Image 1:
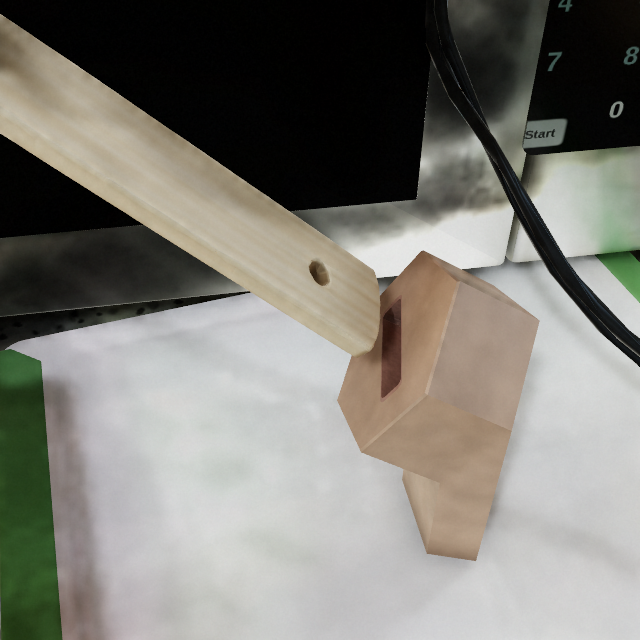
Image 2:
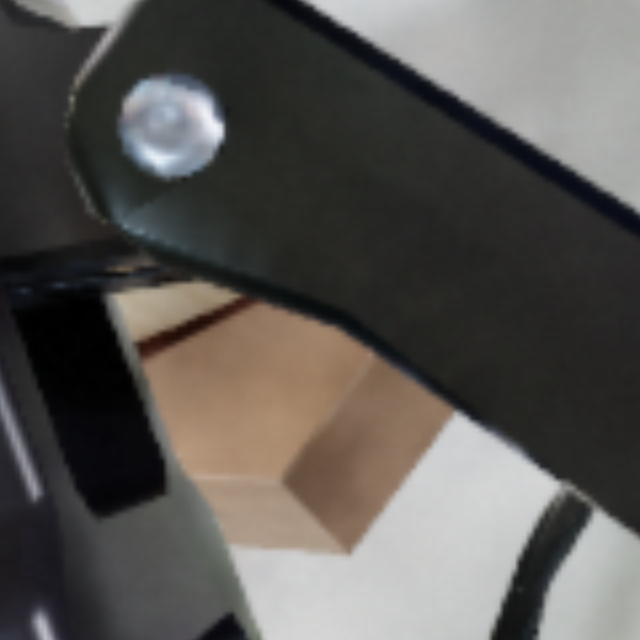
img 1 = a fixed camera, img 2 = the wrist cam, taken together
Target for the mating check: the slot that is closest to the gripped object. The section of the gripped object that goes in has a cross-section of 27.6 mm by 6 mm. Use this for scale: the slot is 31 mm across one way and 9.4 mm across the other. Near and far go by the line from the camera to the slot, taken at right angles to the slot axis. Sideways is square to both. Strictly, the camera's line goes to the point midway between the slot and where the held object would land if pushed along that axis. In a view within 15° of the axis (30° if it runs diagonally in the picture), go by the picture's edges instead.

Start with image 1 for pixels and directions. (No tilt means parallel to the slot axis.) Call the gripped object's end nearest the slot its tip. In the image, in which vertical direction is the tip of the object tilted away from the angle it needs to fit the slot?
Down

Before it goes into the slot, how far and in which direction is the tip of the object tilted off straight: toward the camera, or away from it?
12° away from the camera

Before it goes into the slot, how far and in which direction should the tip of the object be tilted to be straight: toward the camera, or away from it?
12° toward the camera

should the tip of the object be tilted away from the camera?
no

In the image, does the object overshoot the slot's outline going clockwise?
Yes.

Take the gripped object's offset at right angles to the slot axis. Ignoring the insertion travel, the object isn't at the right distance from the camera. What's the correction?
Move it farther from the camera.

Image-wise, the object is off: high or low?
High

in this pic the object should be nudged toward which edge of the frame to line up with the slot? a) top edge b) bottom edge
b
